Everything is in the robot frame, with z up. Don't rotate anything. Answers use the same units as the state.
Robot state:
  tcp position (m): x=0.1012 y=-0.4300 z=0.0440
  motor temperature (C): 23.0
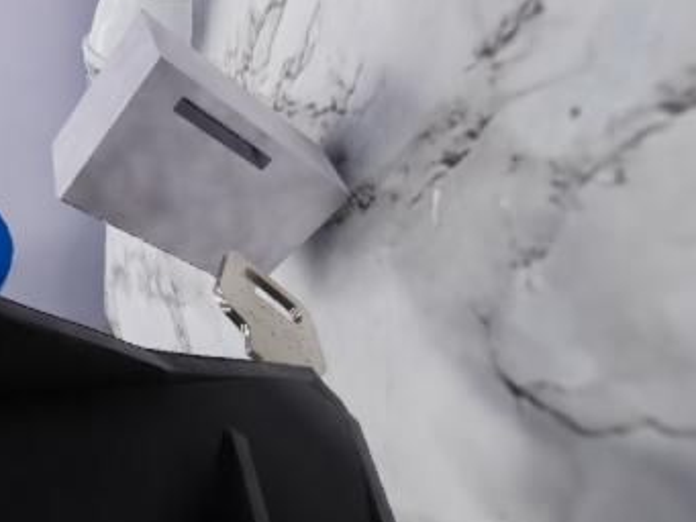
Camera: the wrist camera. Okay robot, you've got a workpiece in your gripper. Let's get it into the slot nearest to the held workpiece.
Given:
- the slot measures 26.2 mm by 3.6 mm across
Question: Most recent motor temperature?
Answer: 23.0 C
